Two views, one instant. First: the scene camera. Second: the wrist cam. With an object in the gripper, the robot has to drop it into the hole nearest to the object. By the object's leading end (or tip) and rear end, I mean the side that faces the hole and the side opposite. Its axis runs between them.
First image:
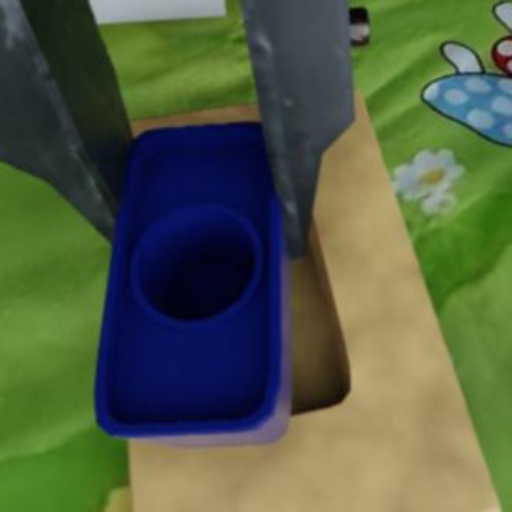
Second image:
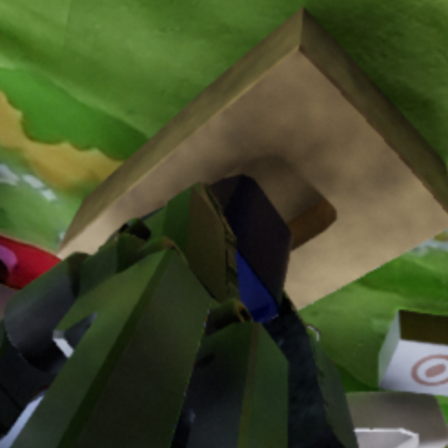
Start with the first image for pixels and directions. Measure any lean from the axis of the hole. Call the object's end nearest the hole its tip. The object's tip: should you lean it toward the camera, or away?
toward

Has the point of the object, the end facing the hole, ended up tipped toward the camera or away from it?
Away from it

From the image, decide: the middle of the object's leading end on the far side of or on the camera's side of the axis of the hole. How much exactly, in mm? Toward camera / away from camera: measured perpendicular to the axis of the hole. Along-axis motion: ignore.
camera's side, 5.4 mm

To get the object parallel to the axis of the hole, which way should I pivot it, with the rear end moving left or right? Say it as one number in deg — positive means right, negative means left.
+7

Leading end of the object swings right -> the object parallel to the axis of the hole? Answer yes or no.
no

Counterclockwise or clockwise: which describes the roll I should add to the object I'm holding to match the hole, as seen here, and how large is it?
Counterclockwise, 10°.
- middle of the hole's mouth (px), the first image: (259, 285)
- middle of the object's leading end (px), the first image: (227, 311)
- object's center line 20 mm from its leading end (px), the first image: (201, 270)
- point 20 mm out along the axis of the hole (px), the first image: (254, 236)
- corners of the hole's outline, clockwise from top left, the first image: (176, 189), (301, 169), (359, 401), (205, 434)
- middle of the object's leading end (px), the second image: (197, 236)
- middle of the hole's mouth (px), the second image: (233, 233)
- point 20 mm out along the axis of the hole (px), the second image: (220, 292)
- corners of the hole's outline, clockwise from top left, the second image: (132, 247), (268, 144), (346, 218), (205, 302)
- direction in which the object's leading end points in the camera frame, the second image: [0.29, -0.62, 0.73]
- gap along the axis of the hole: 3.4 mm
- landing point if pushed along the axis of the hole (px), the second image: (200, 227)
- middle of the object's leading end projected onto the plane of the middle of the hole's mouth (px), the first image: (229, 317)

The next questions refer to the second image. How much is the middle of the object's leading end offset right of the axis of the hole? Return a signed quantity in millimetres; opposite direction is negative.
-8.4

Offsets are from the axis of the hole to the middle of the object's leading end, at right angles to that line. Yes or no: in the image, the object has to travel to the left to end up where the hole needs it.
No
